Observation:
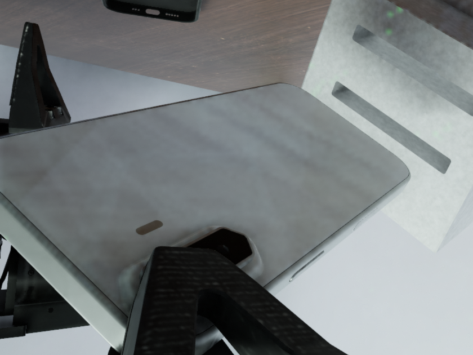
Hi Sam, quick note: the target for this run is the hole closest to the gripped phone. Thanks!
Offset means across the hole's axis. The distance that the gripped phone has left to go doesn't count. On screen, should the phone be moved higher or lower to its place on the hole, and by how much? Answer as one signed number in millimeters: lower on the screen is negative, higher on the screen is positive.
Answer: -4.5 mm

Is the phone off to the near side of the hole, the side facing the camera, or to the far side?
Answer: near

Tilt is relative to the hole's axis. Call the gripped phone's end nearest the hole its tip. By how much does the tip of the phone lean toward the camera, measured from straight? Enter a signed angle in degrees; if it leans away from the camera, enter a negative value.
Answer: -12°

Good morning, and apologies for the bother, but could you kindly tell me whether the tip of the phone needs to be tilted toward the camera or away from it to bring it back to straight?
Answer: Toward

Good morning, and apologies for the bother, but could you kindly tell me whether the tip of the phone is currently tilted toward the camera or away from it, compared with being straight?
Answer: Away

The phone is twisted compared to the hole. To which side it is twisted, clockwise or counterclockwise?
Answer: Clockwise
